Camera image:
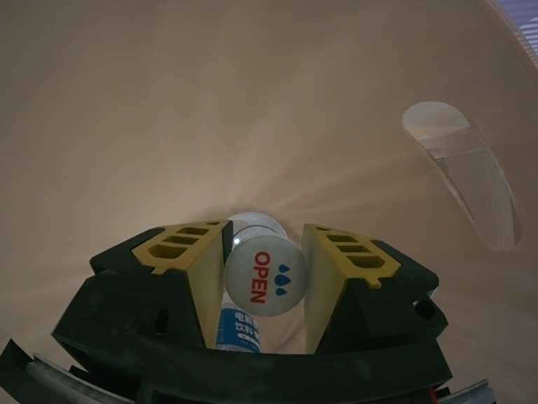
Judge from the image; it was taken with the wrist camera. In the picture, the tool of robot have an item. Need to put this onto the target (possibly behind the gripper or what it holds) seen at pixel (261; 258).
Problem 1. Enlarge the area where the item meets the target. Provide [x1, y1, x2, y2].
[230, 210, 350, 330]
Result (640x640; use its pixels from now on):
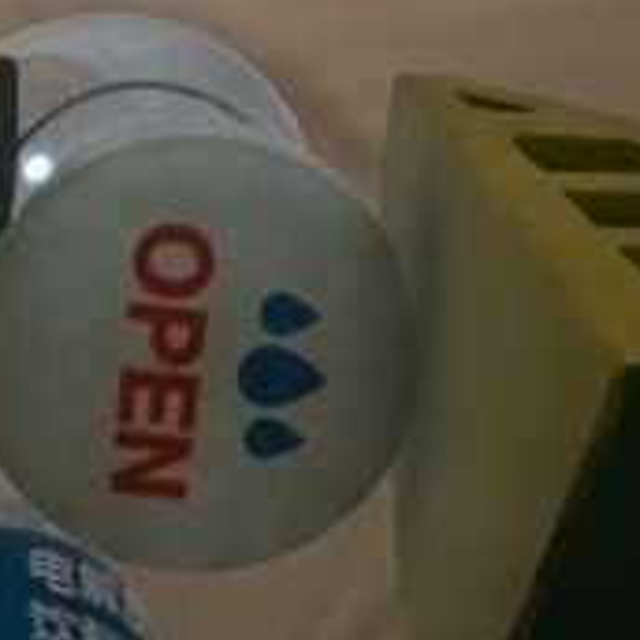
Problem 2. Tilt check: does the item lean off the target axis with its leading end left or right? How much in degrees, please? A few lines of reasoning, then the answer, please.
Leading end at (193, 323)
10 mm back along its center line: (195, 353)
If it were straight, that would be at (219, 344)
The difference has a component of 23.7 px left
At about 12.82 px/mm, that's 23.7 / 12.82 = 1.8 mm
Its rear end leans asin(1.8 / 10) = 10° that way, so its leading end points right
Answer: right, 10°
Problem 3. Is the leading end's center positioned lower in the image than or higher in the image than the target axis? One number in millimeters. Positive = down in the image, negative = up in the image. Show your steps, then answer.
Leading end at (193, 323), target at (168, 261)
Gap along the axis ≈ 13.7 mm
Pushed straight on, it lands at (164, 299)
Its miss has a component of 37.2 px down in the image
Scale that way ≈ 10.49 px/mm
Offset = 37.2 / 10.49 = 3.5 mm
Answer: 3.5
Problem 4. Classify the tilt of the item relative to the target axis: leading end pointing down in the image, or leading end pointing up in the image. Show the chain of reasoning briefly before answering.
Leading end at (193, 323)
10 mm back along its center line: (195, 353)
If it were straight, that would be at (219, 344)
The difference has a component of 8.2 px down in the image
At about 12.75 px/mm, that's 8.2 / 12.75 = 0.6 mm
Its rear end leans asin(0.6 / 10) = 3° that way, so its leading end points up in the image
Answer: up
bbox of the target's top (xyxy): [16, 110, 314, 409]
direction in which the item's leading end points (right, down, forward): [-0.03, 0.04, 1.00]
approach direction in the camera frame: [-0.21, 0.11, 0.97]
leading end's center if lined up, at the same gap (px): (198, 281)
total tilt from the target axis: 11°
